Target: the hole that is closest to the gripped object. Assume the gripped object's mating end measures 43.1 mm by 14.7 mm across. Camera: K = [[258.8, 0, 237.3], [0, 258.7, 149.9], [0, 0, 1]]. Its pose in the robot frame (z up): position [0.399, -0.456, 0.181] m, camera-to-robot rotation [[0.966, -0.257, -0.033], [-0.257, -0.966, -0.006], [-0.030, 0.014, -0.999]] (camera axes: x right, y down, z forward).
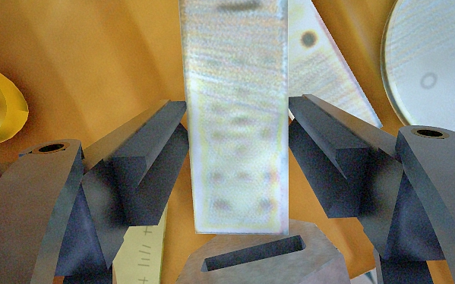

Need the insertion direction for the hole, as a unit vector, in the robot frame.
[0.00, -1.00, 0.00]
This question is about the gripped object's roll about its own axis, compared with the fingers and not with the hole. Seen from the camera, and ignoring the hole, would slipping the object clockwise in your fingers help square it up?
No
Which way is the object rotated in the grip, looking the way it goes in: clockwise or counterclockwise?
clockwise
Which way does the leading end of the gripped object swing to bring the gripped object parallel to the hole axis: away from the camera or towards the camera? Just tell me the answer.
Towards
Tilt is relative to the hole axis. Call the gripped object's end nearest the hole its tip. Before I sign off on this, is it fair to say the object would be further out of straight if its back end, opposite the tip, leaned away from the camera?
No
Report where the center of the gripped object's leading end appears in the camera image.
(241, 230)
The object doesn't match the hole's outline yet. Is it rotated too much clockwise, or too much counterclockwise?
It's rotated too much clockwise.
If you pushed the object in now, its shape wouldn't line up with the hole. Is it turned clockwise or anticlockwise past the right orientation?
It's turned clockwise past it.
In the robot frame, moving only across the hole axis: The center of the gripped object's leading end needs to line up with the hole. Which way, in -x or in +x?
+x
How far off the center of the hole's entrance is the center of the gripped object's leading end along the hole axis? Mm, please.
7.3 mm
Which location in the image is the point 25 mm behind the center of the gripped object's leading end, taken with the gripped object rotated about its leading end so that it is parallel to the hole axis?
(227, 178)
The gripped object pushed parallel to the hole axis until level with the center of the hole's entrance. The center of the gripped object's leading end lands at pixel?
(245, 245)
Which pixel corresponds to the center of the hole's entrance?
(252, 254)
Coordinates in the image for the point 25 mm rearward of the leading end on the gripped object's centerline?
(239, 178)
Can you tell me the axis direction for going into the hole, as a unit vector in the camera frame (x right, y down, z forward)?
[0.26, 0.97, 0.01]
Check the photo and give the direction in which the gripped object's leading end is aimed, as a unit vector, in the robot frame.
[-0.22, -0.97, -0.12]
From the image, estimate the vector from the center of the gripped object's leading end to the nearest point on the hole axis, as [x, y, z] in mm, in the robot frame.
[2.9, 0.0, 11.9]
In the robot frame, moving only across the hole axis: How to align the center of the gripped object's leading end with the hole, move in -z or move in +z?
+z
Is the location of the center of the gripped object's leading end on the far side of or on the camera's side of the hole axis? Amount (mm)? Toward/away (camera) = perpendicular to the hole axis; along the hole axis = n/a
12.1 mm to the far side
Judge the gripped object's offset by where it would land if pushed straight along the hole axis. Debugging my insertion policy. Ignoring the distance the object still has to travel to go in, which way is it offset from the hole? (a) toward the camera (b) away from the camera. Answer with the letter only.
b
